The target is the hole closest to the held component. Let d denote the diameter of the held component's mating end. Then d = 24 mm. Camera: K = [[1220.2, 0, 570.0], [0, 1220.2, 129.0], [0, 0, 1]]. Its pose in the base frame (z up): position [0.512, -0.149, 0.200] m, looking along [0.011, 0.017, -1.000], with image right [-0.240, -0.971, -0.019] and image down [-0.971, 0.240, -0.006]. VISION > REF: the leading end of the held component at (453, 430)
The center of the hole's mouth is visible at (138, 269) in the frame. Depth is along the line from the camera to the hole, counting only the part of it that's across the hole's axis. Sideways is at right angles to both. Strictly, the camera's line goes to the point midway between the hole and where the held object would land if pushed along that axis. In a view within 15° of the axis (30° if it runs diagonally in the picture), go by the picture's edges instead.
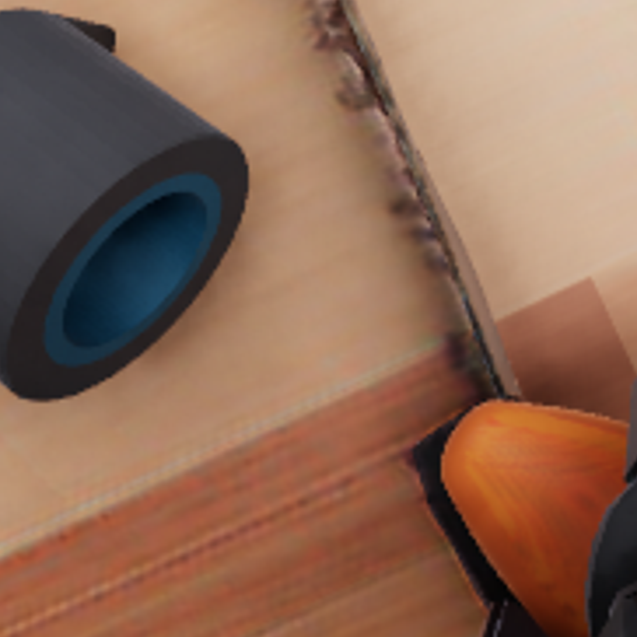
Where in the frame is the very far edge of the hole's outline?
(170, 291)

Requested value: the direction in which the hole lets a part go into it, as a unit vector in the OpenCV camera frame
[-0.81, -0.53, 0.24]

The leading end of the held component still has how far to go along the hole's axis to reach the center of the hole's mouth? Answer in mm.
49.9 mm

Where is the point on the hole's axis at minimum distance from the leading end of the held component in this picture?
(417, 482)

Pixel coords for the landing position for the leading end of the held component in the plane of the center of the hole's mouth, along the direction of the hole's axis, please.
(174, 223)

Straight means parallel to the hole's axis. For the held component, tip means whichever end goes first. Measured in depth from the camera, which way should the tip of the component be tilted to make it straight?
Away from the camera

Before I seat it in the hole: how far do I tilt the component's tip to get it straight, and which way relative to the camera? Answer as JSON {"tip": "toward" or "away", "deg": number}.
{"tip": "away", "deg": 13}

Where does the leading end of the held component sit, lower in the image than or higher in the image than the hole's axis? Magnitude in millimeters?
8.0 mm higher

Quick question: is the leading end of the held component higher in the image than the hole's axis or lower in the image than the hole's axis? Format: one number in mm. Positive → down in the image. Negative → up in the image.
-8.0

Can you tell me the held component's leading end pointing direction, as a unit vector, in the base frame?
[0.74, 0.68, 0.00]

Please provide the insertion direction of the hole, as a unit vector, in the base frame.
[0.71, 0.67, -0.22]

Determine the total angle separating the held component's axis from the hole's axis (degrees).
13
